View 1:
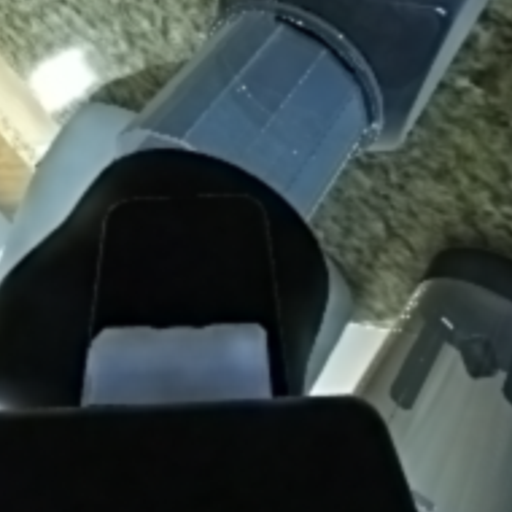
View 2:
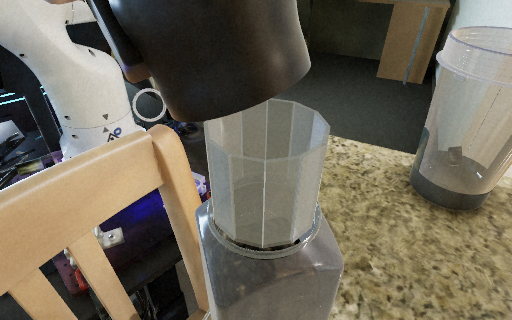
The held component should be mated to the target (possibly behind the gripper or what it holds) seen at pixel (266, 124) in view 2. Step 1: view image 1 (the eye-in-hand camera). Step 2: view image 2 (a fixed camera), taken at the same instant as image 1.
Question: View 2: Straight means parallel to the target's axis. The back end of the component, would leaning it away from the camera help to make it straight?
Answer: No
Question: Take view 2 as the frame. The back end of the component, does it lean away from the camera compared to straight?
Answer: Yes
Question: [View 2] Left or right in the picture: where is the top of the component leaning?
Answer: Left
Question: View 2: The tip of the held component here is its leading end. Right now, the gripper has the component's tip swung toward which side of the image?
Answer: Right
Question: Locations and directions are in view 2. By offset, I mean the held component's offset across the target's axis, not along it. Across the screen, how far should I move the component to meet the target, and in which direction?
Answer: 8.9 mm to the right
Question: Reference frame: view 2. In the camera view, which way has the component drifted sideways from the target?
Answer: To the left
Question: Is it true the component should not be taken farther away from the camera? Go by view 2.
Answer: Yes
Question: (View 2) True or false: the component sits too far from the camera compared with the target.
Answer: True
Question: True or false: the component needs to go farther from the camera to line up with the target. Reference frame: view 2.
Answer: False
